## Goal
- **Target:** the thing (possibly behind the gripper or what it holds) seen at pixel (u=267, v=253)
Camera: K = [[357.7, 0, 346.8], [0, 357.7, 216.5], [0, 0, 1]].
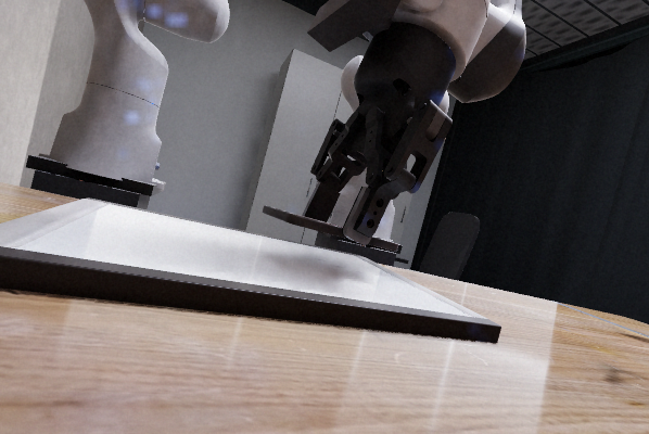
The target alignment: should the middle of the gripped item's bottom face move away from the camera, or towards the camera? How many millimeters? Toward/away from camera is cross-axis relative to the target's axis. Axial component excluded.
Unclear from this view: probably between 8.0 mm towards and 11.0 mm away. I'd look again from closer, or from another side.

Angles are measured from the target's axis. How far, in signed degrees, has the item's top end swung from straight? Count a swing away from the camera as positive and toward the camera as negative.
+2°

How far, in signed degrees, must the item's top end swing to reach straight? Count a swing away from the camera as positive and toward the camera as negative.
-2°

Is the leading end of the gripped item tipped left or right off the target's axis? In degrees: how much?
Left, 1 degree

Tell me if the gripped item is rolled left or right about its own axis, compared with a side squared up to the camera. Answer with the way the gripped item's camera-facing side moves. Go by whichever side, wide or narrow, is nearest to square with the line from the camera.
Right

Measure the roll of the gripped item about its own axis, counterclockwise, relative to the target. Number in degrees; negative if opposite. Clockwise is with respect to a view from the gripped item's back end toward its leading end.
7

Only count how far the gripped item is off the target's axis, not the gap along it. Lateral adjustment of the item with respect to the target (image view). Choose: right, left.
Left
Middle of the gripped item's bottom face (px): (329, 232)
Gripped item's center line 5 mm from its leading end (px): (331, 226)
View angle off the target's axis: 80 degrees
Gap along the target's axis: 27.6 mm
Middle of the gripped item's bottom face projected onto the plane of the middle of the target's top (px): (320, 265)
